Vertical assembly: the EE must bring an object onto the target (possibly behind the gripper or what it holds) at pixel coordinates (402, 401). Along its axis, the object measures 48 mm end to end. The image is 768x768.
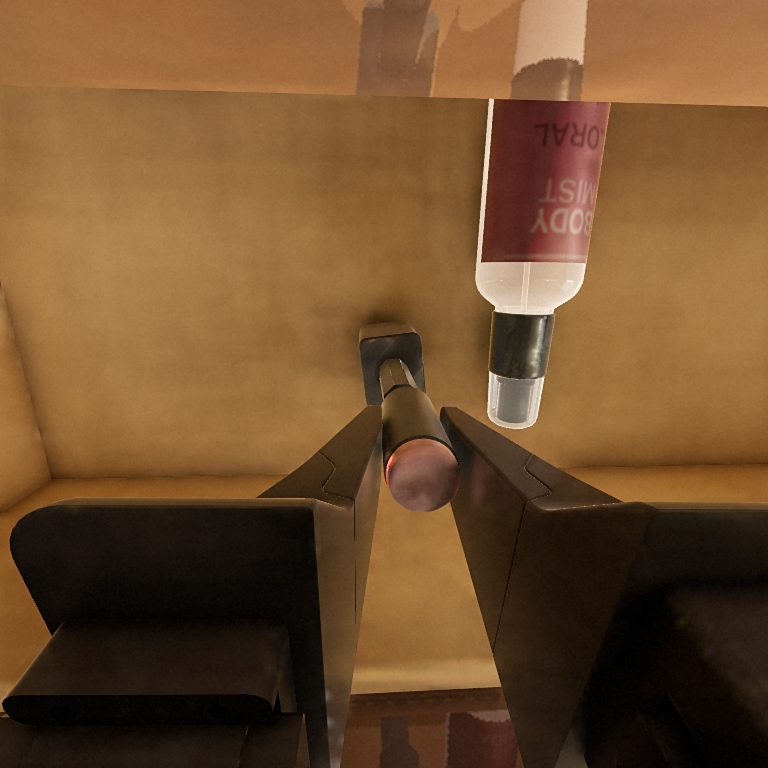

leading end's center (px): (406, 412)
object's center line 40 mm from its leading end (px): (420, 466)
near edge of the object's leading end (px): (399, 387)
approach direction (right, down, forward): [-0.05, -0.27, 0.96]
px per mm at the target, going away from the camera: 2.8
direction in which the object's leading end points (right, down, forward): [-0.02, -0.22, 0.97]
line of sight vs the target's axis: 19 deg
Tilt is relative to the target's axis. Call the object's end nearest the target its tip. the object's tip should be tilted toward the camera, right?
yes
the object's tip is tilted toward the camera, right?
no
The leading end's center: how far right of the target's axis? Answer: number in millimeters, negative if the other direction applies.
0.4
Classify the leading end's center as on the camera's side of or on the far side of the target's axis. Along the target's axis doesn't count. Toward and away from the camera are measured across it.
far side
